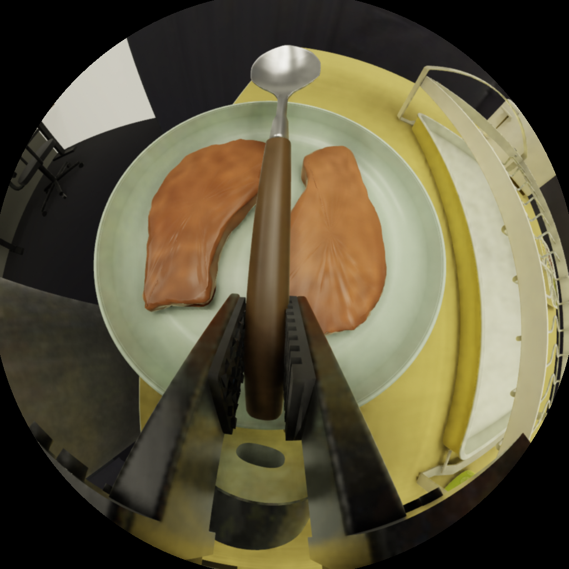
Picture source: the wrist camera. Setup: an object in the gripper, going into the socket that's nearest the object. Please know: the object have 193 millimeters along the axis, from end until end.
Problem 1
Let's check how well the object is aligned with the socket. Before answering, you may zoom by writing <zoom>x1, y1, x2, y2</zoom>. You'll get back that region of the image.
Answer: <zoom>130, 240, 390, 500</zoom>
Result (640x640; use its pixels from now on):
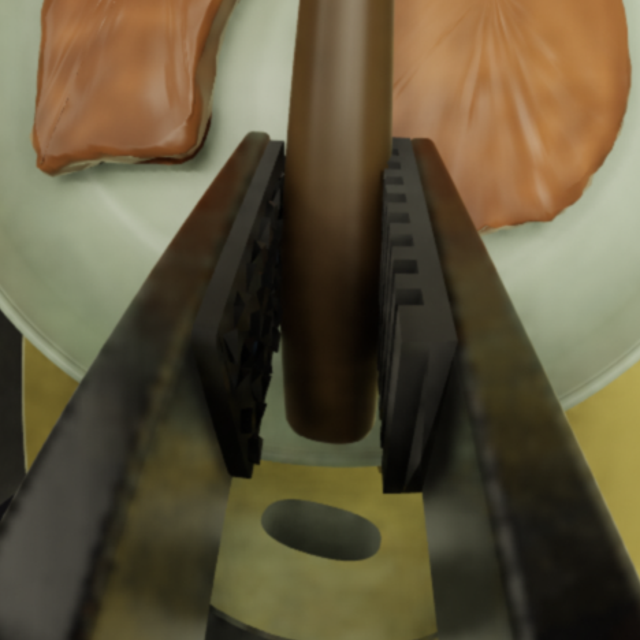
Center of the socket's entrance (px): [321, 528]
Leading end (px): [330, 432]
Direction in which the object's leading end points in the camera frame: [-0.05, 1.00, -0.02]
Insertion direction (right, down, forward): [-0.22, 0.95, -0.24]
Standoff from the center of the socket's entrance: 16.6 mm
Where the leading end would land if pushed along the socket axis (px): [308, 517]
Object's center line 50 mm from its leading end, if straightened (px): [406, 110]
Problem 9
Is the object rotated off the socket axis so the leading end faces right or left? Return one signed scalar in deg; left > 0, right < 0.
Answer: -10
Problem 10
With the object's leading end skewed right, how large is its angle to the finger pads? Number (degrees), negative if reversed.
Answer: -1
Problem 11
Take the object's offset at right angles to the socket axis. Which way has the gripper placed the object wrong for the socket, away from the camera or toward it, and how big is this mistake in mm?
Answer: Away from the camera, 2.3 mm.
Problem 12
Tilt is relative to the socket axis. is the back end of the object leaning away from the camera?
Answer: no
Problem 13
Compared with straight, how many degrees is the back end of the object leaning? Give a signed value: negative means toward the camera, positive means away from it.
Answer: -13°
